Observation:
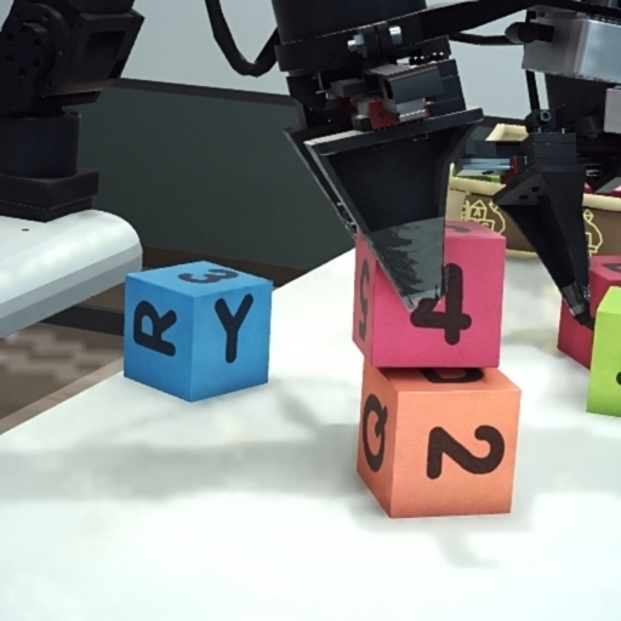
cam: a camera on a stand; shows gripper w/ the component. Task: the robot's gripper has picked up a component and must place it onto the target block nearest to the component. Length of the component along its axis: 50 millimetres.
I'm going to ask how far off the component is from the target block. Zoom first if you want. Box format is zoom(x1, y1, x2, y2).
zoom(250, 200, 600, 550)
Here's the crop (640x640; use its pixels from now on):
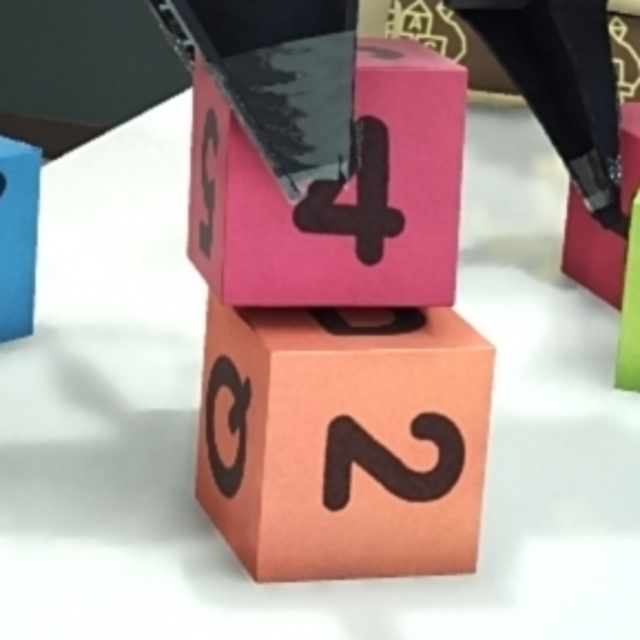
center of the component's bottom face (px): (316,281)
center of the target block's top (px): (348,312)
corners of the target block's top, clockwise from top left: (206,280), (419,276), (498,346), (270,352)
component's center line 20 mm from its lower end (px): (320,190)
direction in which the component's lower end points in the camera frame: [-0.03, 0.98, 0.18]
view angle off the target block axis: 73°
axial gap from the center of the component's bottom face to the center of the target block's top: 3.9 mm
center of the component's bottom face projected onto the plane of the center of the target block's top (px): (315,299)
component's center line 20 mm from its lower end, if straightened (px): (322,192)
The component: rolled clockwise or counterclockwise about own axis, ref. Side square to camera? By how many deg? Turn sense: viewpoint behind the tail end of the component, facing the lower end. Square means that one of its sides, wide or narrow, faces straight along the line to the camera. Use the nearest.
counterclockwise, 12°
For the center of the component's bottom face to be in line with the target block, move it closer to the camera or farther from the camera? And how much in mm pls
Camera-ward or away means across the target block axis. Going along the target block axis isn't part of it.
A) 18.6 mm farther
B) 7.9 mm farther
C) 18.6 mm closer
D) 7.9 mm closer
D
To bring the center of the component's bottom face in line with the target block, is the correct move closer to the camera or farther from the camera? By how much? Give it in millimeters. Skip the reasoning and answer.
closer, 7.9 mm
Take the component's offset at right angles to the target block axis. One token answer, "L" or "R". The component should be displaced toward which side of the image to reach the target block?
R
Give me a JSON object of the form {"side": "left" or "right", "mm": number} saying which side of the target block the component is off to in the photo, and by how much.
{"side": "left", "mm": 7.4}
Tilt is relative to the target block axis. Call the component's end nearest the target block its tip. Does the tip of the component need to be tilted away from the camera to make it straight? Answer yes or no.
yes
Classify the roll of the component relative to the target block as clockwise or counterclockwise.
clockwise
